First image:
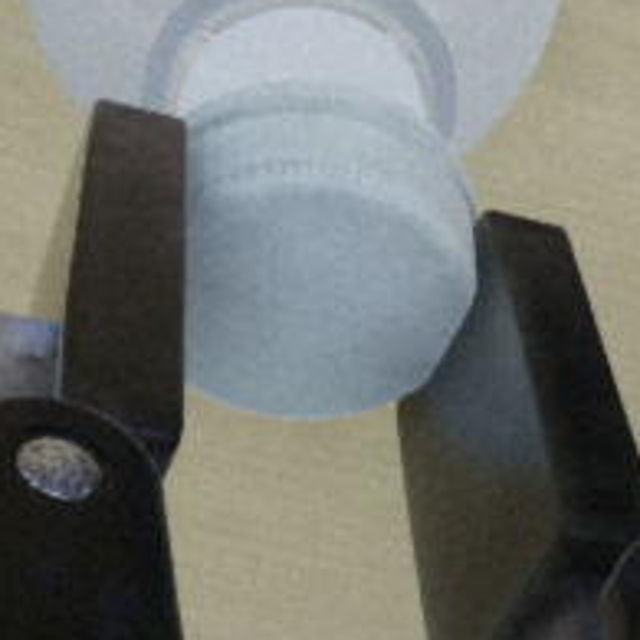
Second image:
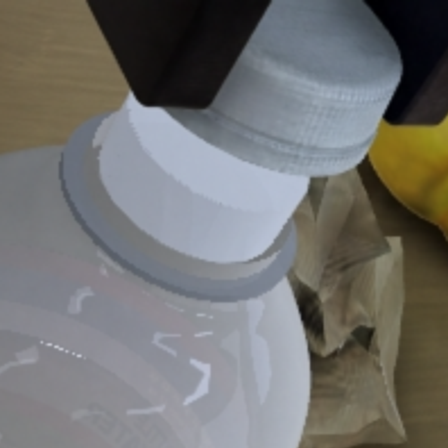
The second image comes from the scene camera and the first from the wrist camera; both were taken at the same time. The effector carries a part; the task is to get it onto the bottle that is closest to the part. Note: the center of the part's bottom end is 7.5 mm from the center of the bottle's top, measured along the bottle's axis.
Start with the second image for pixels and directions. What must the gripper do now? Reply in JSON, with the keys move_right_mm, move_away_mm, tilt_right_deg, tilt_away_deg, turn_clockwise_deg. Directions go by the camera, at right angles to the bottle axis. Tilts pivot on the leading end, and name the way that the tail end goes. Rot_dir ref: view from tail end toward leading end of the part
{"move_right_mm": -0.3, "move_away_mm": -0.2, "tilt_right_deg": 5, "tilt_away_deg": -5, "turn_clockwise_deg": 0}
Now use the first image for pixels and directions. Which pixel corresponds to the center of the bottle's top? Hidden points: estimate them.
[303, 168]
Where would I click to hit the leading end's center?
[303, 215]
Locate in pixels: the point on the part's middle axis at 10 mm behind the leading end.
[302, 298]
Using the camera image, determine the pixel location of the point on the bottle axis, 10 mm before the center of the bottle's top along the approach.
[307, 234]
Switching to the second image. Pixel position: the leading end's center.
[253, 93]
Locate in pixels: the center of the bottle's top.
[223, 138]
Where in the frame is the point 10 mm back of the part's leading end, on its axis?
[287, 20]
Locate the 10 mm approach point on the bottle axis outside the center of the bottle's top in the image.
[260, 76]
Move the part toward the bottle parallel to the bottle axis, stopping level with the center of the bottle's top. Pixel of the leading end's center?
[225, 138]
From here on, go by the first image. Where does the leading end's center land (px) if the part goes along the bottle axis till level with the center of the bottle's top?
[300, 166]
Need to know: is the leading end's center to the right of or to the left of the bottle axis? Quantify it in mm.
left, 0.3 mm
